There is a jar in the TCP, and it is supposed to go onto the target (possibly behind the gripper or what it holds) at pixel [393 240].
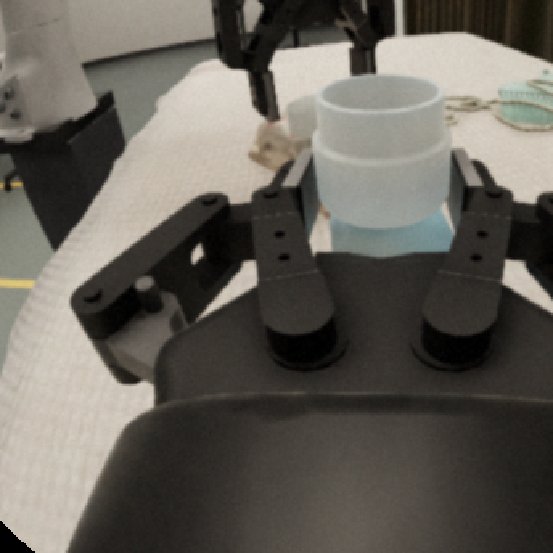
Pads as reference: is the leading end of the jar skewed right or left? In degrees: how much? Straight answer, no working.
1 degree right
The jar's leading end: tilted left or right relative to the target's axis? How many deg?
1 degree left
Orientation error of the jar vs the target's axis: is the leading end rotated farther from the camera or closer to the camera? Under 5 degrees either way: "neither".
neither
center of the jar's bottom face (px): [383, 191]
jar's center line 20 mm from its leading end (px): [381, 144]
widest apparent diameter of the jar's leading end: 128 px
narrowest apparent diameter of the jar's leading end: 68 px
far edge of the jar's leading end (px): [382, 161]
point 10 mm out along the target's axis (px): [392, 221]
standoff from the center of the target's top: 22.4 mm
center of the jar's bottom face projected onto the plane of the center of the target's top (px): [386, 235]
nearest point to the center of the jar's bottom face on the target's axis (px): [390, 195]
